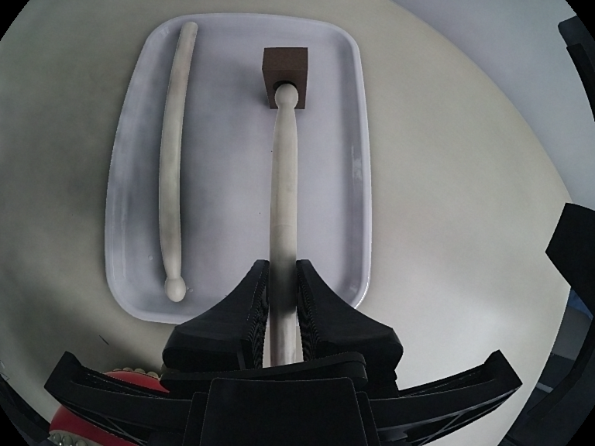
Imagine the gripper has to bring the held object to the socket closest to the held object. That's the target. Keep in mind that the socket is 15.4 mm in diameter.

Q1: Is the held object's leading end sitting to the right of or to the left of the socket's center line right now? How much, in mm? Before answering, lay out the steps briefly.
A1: Leading end at (287, 85), socket at (284, 87)
Gap along the axis ≈ 0.8 mm
Pushed straight in, it lands at (287, 84)
Its miss has a component of 2.4 px to the right
Scale that way ≈ 1.56 px/mm
Offset = 2.4 / 1.56 = 1.5 mm
So: 1.5 mm right
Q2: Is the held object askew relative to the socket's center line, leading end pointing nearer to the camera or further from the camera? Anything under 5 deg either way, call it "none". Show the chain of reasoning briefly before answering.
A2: If it were straight, the held object would be seen about 55° from end-on
It's seen about 52° from end-on
Its tail end leans 55 - 52 = 3° nearer to the camera, so its leading end points further from the camera
So: none
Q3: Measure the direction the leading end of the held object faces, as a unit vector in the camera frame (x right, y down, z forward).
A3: [0.01, -1.00, 0.10]
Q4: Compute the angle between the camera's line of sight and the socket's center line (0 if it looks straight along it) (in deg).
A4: 55
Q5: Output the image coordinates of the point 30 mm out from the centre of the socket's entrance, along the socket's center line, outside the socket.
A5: (282, 127)
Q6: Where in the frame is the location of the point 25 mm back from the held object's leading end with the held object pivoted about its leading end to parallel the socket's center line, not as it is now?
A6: (285, 118)
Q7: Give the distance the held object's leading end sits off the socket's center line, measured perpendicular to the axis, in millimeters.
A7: 3.6
